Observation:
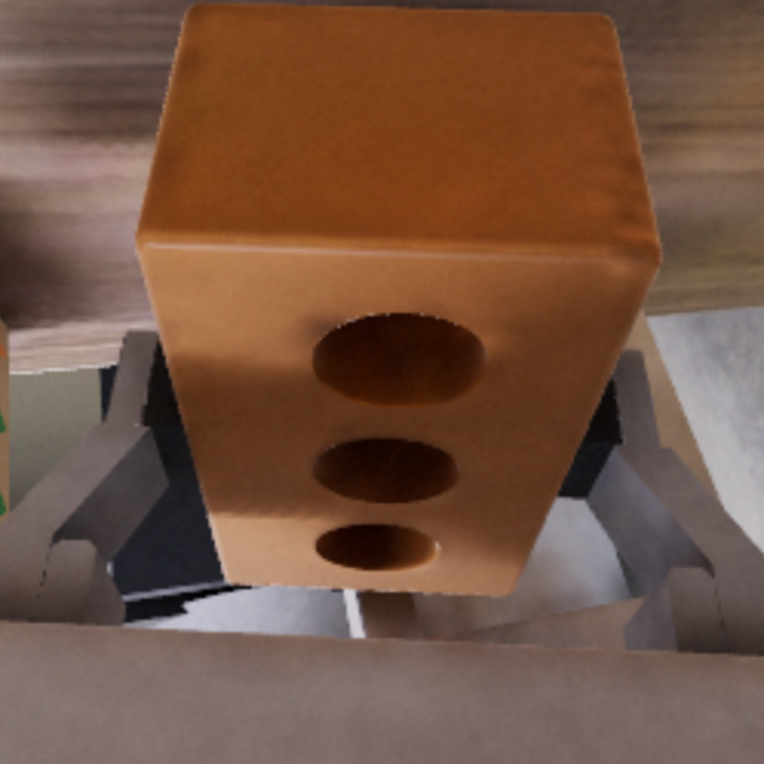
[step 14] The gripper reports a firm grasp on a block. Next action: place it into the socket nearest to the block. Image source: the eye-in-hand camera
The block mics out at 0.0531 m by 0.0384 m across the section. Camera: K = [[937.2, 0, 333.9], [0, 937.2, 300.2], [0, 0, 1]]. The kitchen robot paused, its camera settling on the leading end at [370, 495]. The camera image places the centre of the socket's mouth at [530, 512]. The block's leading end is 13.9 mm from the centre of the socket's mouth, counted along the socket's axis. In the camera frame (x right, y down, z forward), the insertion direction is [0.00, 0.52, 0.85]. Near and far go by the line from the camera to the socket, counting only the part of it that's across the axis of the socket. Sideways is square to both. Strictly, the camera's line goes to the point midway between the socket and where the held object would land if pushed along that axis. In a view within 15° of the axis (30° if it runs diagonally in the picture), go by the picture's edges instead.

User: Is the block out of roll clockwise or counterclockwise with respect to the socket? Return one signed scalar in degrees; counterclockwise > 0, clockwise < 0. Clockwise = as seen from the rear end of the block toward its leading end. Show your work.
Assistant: Across its leading end, its midline runs from [236, 489] to [506, 500]
Matched to the socket, that would run from [236, 518] to [500, 472]
So it's rolled about 13° clockwise
Answer: -13
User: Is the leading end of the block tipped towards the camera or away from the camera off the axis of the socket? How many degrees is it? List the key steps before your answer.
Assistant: If it were straight, the block would be seen about 20° from end-on
It's seen about 25° from end-on
Its rear end leans 25 - 20 = 5° away from the camera, so its leading end points towards the camera
Answer: 5° towards
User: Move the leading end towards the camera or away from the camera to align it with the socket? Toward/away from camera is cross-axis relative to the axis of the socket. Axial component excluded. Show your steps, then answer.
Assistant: Leading end at [370, 495], socket at [530, 512]
Gap along the axis ≈ 13.9 mm
Pushed straight in, it lands at [368, 518]
Its miss has a component of 60.0 px towards the camera
Scale that way ≈ 4.6 px/mm
Offset = 60.0 / 4.6 = 13.0 mm
Answer: Away
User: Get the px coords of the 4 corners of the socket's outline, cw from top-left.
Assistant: [378, 444], [625, 401], [695, 586], [422, 639]
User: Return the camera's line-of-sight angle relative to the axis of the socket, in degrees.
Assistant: 22
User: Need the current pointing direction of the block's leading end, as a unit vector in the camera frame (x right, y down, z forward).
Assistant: [0.00, 0.59, 0.81]
